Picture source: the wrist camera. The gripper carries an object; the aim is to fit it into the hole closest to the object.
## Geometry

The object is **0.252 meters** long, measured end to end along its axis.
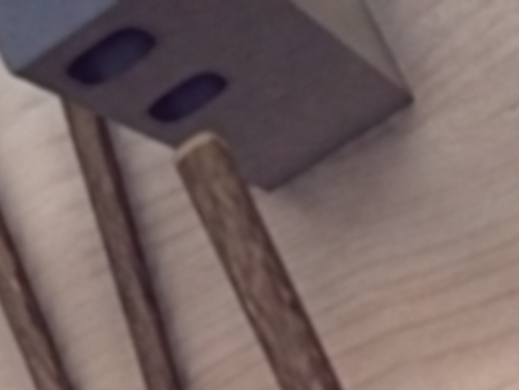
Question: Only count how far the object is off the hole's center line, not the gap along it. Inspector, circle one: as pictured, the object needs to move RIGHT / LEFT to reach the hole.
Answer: Left
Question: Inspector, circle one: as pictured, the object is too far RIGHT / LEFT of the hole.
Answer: Right
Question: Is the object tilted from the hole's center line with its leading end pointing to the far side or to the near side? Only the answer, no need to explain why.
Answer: far side
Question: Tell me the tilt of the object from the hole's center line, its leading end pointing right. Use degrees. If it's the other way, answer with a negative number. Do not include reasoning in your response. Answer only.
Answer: 2
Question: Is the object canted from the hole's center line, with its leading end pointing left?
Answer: no
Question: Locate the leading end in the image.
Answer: [199, 151]
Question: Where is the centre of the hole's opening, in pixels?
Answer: [111, 56]
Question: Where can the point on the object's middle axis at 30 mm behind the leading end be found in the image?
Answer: [280, 324]
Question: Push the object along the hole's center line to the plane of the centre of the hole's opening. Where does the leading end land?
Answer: [143, 40]
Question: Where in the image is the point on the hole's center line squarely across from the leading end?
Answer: [167, 167]
